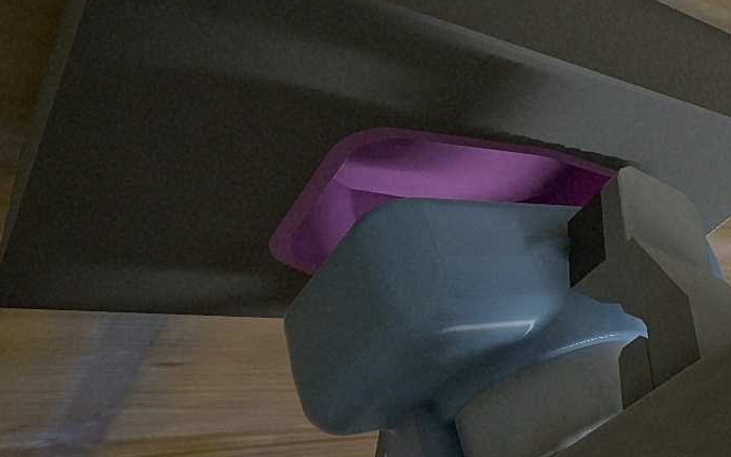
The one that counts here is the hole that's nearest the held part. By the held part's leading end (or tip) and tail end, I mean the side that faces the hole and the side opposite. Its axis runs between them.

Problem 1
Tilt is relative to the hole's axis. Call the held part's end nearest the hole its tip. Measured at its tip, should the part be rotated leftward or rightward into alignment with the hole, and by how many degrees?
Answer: Rightward, 4.9°
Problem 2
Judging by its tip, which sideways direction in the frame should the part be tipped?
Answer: Right
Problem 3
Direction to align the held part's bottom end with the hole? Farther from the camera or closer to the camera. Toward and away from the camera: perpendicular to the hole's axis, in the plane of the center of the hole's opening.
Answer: Farther
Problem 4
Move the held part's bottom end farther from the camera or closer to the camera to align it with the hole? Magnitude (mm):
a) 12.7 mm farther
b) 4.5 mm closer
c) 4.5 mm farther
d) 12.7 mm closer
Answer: a
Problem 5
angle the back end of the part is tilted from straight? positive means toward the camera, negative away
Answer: -3.9°
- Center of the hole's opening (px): [487, 232]
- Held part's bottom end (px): [501, 266]
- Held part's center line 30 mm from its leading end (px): [554, 408]
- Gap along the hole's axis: 16.0 mm
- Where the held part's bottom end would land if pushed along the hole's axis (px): [483, 203]
